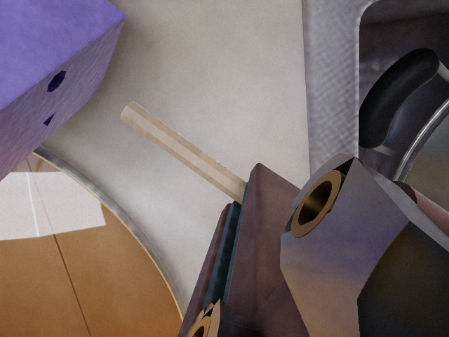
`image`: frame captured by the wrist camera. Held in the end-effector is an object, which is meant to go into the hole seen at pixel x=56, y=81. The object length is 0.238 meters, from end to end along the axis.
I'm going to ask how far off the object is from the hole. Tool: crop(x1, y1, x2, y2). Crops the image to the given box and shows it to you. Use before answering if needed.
crop(0, 0, 230, 230)
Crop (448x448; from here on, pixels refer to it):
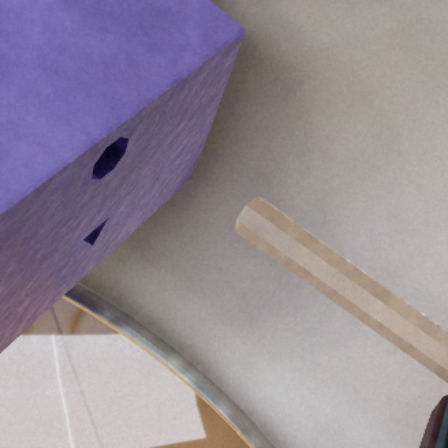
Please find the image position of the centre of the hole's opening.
(110, 158)
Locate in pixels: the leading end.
(248, 214)
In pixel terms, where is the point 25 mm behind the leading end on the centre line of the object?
(382, 310)
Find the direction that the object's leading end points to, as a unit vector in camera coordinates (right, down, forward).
[-0.81, -0.58, 0.04]
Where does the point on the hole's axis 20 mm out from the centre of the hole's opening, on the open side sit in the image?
(214, 233)
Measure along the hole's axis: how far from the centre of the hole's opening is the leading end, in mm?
24.3 mm
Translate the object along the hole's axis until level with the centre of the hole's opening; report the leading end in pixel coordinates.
(108, 110)
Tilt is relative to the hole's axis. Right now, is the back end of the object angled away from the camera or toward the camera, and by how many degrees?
Toward the camera, 13 degrees
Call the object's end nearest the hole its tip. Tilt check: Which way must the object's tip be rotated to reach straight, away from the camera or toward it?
The tip must be rotated 13° toward the camera.
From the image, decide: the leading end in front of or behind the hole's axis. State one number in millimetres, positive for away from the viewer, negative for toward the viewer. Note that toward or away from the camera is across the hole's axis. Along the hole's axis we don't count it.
-12.8
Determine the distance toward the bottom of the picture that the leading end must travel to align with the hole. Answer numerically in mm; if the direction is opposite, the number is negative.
5.7
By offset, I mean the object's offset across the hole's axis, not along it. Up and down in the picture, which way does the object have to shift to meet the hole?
Down
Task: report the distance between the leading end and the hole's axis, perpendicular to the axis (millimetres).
14.1 mm
